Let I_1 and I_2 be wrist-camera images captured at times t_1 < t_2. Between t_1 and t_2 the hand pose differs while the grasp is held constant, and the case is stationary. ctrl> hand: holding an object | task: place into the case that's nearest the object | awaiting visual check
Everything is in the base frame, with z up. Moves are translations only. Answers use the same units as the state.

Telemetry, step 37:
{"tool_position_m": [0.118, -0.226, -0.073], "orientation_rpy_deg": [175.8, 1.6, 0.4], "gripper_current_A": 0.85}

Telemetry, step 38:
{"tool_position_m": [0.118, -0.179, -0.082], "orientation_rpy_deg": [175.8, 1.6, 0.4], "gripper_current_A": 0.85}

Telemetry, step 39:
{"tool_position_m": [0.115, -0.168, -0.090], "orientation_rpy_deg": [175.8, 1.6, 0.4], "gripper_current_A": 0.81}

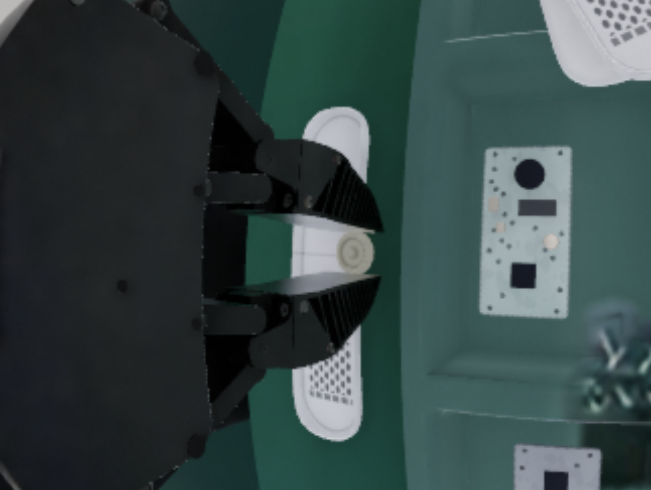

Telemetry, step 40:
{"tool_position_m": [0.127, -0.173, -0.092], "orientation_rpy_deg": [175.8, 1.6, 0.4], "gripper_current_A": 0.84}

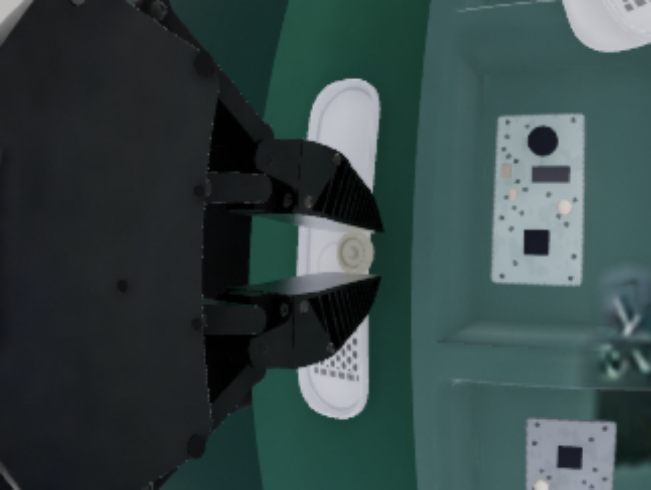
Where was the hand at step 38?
[0.118, -0.179, -0.082]

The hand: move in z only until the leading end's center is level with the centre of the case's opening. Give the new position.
[0.127, -0.173, -0.093]
